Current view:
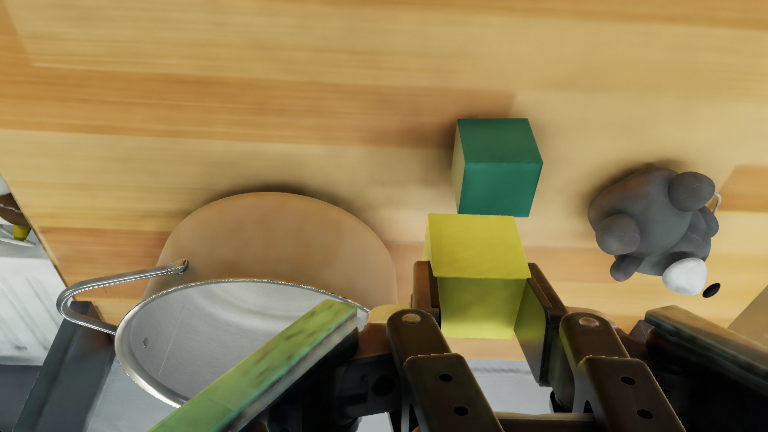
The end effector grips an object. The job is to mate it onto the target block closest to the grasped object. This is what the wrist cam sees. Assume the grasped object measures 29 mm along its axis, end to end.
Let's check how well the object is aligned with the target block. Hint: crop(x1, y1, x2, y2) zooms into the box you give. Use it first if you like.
crop(350, 110, 600, 360)
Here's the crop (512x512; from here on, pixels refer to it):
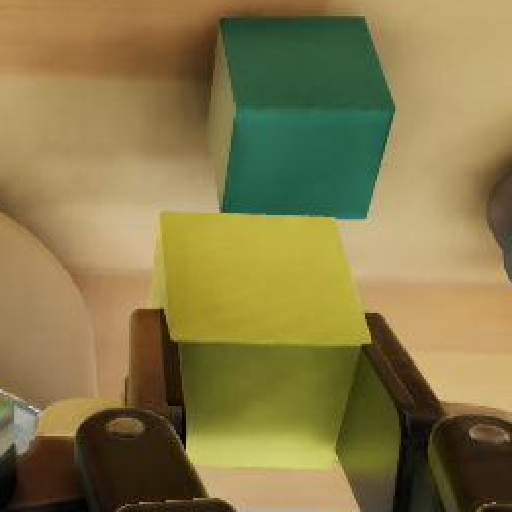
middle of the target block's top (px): [304, 168]
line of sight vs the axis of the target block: 44°
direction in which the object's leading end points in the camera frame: [0.00, -0.64, 0.77]
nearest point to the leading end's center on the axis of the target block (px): [331, 278]
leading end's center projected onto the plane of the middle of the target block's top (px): [218, 165]

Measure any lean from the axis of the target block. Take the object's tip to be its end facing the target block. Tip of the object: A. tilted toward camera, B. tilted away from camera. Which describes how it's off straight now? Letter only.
B

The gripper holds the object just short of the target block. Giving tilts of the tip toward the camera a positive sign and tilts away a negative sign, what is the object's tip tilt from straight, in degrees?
-5°

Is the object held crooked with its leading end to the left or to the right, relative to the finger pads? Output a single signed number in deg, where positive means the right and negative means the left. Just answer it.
0

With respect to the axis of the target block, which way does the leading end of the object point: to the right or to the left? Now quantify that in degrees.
1° left

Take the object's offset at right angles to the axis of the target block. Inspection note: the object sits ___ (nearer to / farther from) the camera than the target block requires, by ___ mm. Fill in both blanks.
Nearer to, 5 mm

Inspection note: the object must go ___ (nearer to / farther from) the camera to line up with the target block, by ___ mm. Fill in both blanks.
Farther from, 5 mm

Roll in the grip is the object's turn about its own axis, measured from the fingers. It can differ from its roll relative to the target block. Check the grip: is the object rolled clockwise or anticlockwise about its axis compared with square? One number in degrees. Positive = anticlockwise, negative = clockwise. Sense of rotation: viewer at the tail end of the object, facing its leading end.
-2

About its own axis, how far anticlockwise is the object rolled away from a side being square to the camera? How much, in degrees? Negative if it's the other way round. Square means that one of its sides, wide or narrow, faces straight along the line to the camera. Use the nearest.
-15
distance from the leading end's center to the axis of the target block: 17 mm
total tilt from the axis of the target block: 5°
